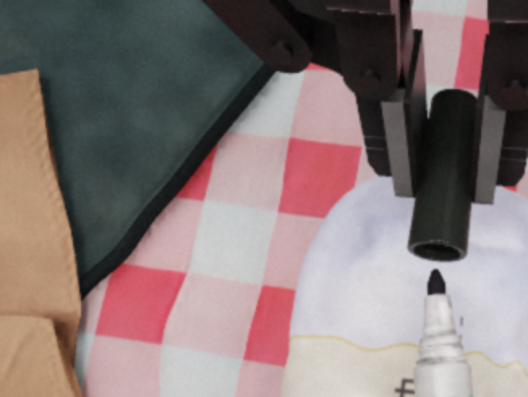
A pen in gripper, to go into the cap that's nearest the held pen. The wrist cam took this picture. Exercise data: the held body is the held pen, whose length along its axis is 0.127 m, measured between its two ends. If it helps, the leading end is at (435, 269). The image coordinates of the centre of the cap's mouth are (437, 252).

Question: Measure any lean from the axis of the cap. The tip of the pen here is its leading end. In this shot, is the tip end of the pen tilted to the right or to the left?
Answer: It's tilted to the left.
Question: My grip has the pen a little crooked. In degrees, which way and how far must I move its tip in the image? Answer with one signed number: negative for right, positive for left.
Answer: -11°
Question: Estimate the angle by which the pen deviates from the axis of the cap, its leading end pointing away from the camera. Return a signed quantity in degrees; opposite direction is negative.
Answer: -3
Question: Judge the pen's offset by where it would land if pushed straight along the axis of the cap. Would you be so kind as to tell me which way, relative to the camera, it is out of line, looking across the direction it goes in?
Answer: Away from the camera
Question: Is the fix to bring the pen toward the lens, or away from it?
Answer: Toward the lens, 4.0 mm.
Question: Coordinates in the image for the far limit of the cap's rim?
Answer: (436, 259)
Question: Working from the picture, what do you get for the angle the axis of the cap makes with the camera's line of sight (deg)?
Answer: 71°
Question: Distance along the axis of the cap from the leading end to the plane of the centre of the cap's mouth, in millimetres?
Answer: 3.6 mm
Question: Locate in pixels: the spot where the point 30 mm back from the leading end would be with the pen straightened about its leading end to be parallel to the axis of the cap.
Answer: (421, 376)
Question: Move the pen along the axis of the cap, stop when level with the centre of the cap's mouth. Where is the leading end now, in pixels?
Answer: (436, 257)
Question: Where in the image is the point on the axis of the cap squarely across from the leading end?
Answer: (435, 265)
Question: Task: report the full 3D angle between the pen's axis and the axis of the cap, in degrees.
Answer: 11°
